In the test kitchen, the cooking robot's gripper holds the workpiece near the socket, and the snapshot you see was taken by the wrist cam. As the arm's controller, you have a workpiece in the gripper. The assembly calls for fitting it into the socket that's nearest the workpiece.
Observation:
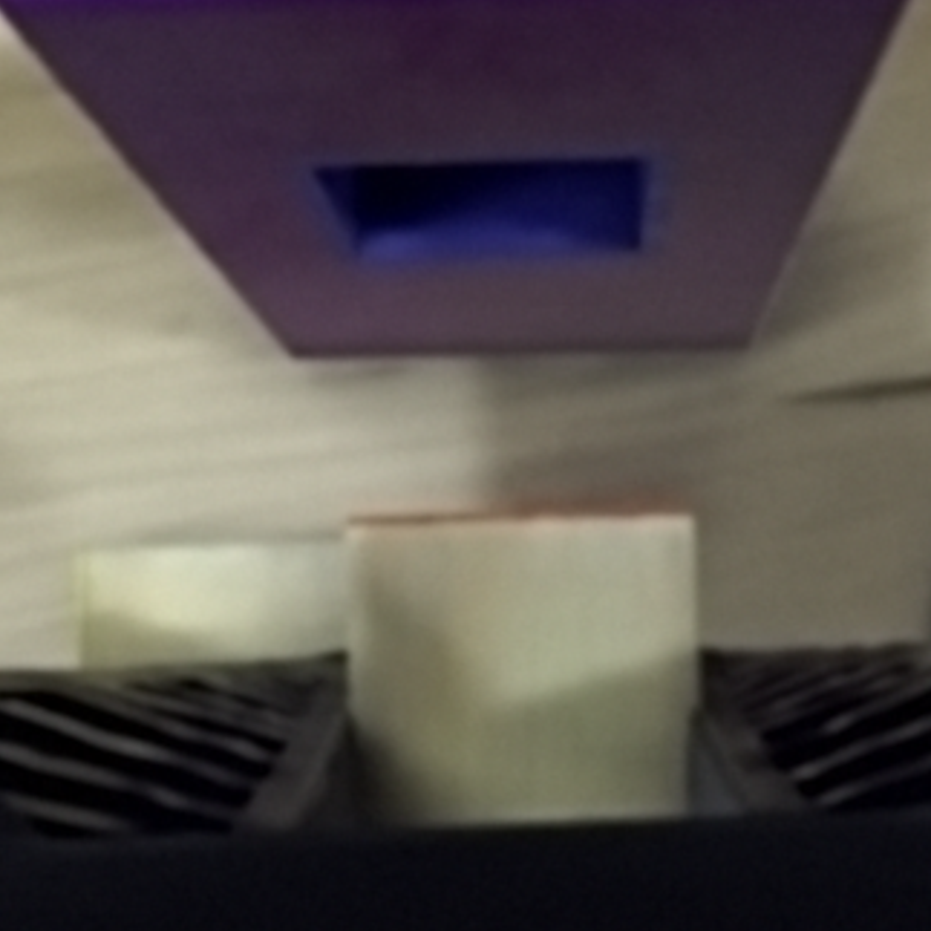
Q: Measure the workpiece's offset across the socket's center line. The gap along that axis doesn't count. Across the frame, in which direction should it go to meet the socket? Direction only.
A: left

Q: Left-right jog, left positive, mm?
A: 2 mm

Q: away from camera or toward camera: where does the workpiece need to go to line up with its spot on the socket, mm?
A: away from camera, 3 mm

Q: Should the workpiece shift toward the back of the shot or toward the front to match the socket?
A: Toward the back
